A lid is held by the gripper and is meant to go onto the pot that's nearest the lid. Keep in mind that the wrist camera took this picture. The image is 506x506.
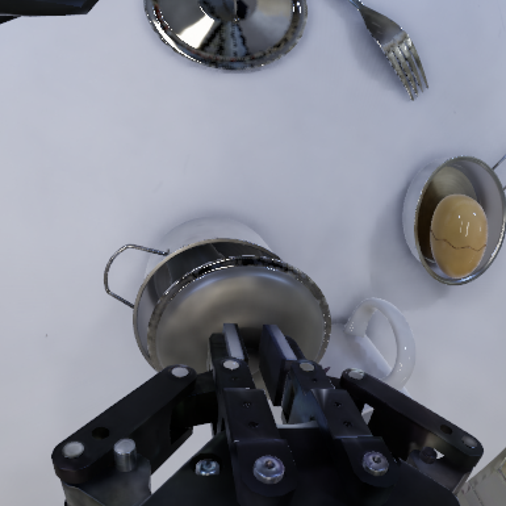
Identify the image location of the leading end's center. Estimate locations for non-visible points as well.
[241, 341]
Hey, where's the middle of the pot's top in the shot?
[221, 324]
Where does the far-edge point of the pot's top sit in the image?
[238, 391]
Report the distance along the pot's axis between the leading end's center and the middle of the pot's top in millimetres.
13.2 mm
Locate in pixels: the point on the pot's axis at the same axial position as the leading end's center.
[223, 336]
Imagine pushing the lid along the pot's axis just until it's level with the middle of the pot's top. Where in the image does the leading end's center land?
[237, 329]
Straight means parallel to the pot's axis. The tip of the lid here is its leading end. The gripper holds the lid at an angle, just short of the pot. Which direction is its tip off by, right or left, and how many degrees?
Right, 2 degrees
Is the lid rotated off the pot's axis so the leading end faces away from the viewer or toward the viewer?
Toward
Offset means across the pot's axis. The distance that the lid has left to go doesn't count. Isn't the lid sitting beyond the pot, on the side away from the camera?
Yes
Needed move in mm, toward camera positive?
5.3 mm
